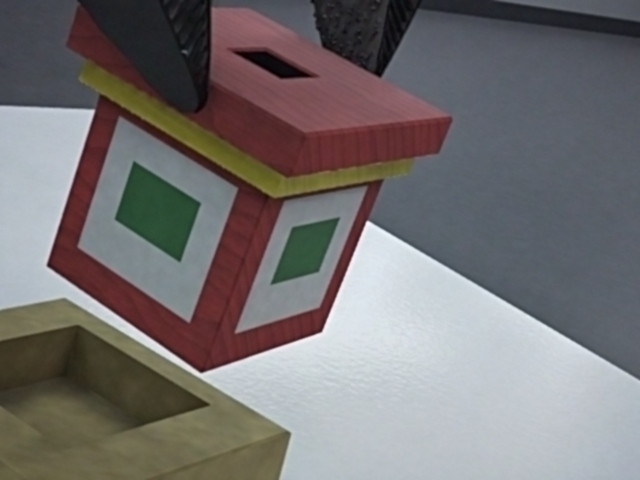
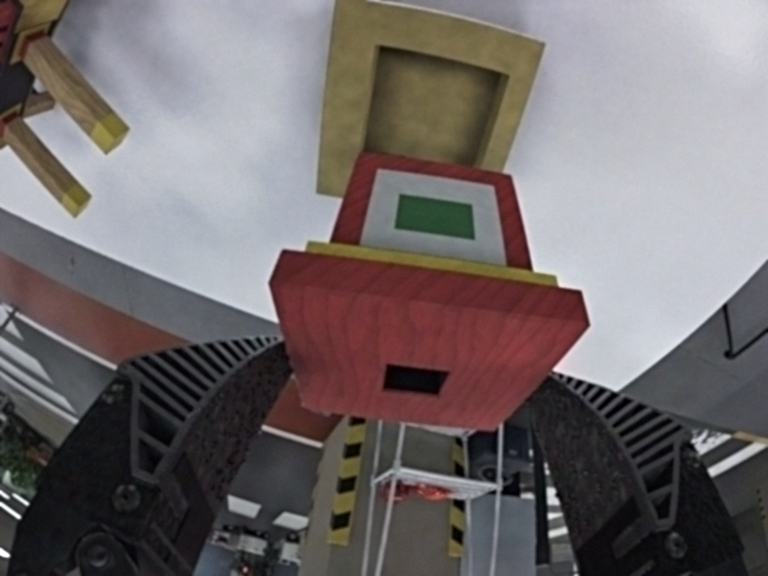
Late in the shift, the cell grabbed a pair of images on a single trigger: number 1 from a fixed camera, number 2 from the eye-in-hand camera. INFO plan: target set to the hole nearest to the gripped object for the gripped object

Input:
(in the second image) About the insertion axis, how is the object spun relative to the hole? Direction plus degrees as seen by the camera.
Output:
CCW 4°
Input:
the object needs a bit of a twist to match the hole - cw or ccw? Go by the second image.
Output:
cw
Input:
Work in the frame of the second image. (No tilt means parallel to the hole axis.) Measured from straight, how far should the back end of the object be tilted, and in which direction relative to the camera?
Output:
7°, toward the camera
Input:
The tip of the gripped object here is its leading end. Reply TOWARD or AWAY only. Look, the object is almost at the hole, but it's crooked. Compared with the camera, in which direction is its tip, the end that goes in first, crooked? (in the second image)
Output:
TOWARD
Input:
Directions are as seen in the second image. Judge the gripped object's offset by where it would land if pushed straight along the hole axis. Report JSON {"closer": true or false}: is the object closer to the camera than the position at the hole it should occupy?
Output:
{"closer": false}
